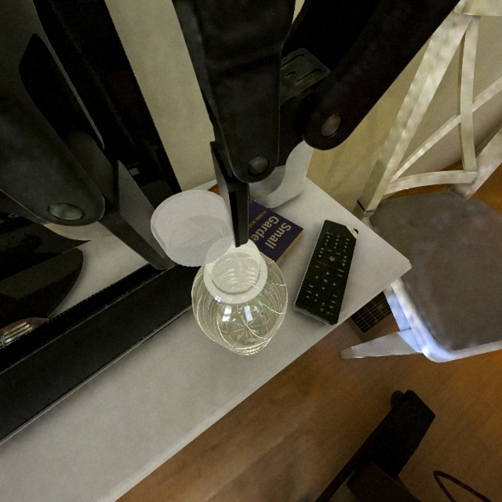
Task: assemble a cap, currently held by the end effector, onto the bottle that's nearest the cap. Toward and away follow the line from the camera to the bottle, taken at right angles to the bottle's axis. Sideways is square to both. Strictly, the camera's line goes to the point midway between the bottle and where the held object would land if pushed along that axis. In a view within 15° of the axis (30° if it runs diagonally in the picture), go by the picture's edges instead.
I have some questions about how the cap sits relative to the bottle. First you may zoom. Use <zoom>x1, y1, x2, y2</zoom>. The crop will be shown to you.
<zoom>110, 150, 300, 340</zoom>
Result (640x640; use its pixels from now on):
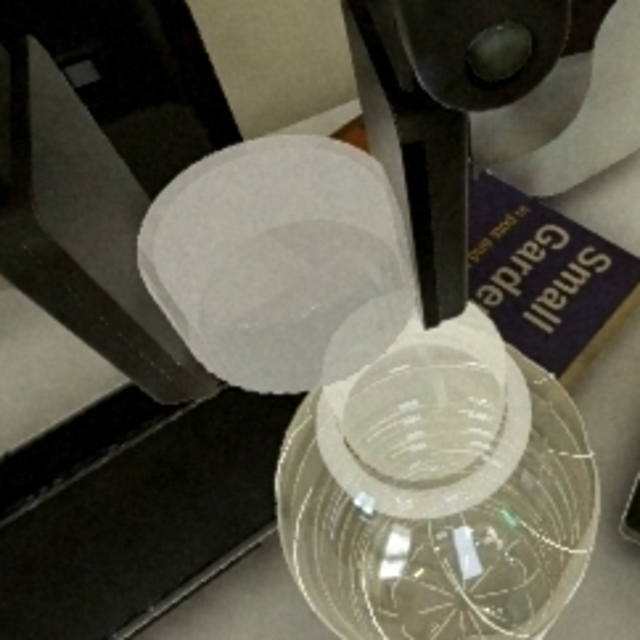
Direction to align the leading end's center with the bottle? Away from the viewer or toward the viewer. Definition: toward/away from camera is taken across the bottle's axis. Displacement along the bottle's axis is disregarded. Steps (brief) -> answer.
Leading end at [302, 293], bottle at [414, 362]
Gap along the axis ≈ 6.8 mm
Pushed straight on, it lands at [315, 322]
Its miss has a component of 68.4 px away from the viewer
Scale that way ≈ 6.35 px/mm
Offset = 68.4 / 6.35 = 10.8 mm
Answer: toward
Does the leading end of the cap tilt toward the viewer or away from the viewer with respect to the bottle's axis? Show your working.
If it were straight, the cap would be seen about 39° from end-on
It's seen about 41° from end-on
Its rear end leans 41 - 39 = 2° away from the viewer, so its leading end points toward the viewer
Answer: toward
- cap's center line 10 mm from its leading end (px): [279, 238]
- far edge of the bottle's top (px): [388, 292]
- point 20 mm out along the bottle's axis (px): [394, 266]
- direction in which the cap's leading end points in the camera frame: [0.03, 0.55, 0.83]
